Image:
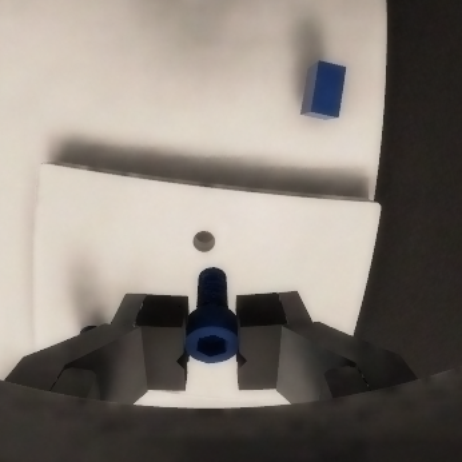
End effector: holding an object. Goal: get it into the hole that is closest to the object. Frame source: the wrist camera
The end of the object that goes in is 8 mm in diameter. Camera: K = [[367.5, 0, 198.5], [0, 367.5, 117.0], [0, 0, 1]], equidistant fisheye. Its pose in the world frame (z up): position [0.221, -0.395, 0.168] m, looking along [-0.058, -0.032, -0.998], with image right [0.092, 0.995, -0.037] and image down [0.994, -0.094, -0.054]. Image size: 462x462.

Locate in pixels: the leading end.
(212, 277)
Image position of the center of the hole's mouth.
(204, 241)
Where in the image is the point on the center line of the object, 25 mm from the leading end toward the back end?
(212, 336)
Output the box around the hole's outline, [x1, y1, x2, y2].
[193, 231, 214, 251]
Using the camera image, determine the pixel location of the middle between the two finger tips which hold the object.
(212, 316)
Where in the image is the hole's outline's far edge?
(203, 251)
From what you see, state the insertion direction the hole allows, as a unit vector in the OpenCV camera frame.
[0.04, 0.05, 1.00]
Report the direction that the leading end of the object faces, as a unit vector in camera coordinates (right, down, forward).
[0.03, -0.17, 0.99]
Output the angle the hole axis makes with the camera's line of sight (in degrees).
16 degrees
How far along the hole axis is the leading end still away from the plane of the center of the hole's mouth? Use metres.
0.0471 m
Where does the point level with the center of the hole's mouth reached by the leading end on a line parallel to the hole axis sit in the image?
(212, 235)
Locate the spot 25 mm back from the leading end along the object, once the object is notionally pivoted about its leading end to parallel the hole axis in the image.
(212, 317)
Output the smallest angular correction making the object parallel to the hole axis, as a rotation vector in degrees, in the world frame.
[-1, -13, 0]
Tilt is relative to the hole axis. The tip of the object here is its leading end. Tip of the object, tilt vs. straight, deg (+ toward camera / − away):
13°
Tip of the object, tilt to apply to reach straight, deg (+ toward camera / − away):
-13°
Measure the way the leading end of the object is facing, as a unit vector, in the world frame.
[-0.22, 0.02, -0.98]
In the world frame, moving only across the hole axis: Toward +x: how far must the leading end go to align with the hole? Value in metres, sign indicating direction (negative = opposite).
0.0023
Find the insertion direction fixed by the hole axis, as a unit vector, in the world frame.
[0.00, 0.00, -1.00]
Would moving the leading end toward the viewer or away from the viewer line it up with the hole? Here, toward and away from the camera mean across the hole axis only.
Away
